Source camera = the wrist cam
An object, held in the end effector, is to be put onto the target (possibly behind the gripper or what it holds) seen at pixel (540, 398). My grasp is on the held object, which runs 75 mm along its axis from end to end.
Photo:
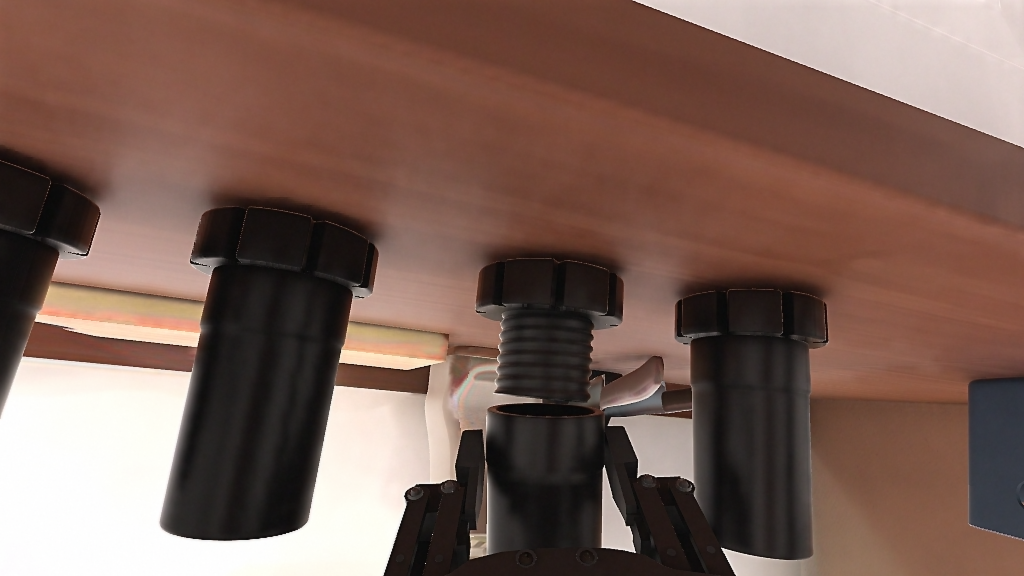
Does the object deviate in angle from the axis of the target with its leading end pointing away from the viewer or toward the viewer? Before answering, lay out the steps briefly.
Leading end at [545, 409]
30 mm back along its center line: [544, 494]
If it were straight, that would be at [538, 495]
The difference has a component of 1.7 px away from the viewer
At about 0.5 px/mm, that's 1.7 / 0.5 = 3.4 mm
Its tail end leans asin(3.4 / 30) = 7° that way, so its leading end points toward the viewer
Final answer: toward
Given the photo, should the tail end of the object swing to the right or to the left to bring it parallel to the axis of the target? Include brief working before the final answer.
Leading end at [545, 409]
30 mm back along its center line: [544, 494]
If it were straight, that would be at [538, 495]
The difference has a component of 5.6 px to the right
At about 2.8 px/mm, that's 5.6 / 2.8 = 2.0 mm
Its tail end leans asin(2.0 / 30) = 4° that way, so its leading end points to the left
Final answer: left
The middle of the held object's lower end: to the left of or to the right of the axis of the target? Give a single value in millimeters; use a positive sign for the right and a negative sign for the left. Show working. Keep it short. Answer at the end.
Leading end at [545, 409], target at [540, 398]
Gap along the axis ≈ 3.8 mm
Pushed straight on, it lands at [545, 399]
Its miss has a component of 5.4 px to the right
Scale that way ≈ 2.71 px/mm
Offset = 5.4 / 2.71 = 2.0 mm
Final answer: 2.0
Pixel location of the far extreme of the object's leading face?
[544, 402]
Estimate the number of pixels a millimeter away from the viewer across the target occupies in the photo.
0.0
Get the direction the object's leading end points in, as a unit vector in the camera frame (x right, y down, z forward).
[0.02, -0.99, 0.12]
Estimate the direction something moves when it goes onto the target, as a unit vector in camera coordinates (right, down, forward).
[0.09, -0.97, 0.23]
